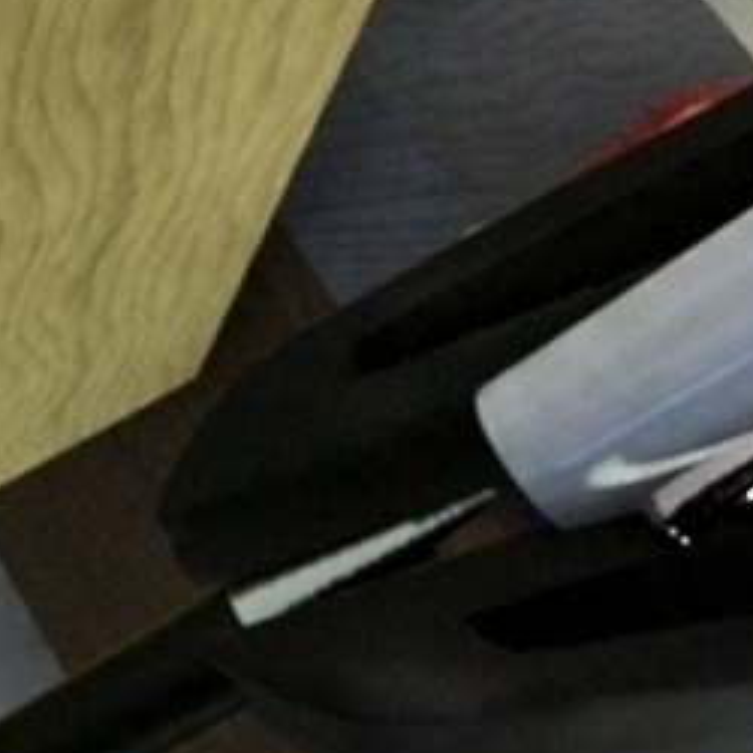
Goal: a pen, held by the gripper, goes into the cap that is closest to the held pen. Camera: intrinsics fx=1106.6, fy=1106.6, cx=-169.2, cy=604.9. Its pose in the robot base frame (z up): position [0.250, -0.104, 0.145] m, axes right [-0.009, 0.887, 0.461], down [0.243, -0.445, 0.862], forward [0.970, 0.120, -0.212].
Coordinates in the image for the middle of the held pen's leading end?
(497, 491)
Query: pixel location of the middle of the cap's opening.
(542, 464)
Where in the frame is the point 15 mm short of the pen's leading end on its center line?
(226, 652)
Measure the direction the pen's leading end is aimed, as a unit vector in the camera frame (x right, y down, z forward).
[0.69, -0.53, -0.49]
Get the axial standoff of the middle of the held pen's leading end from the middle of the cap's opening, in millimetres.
2.1
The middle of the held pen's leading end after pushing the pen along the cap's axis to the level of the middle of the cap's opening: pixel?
(539, 467)
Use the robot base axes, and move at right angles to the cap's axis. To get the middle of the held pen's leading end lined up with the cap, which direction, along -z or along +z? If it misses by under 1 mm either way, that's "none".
none
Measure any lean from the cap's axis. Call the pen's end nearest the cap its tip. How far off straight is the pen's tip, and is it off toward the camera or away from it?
16°, away from the camera
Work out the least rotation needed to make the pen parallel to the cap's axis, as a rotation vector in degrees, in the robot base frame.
[0, 1, 16]
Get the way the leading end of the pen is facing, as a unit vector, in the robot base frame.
[-0.61, 0.79, -0.04]
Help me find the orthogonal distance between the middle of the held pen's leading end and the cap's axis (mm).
0.7
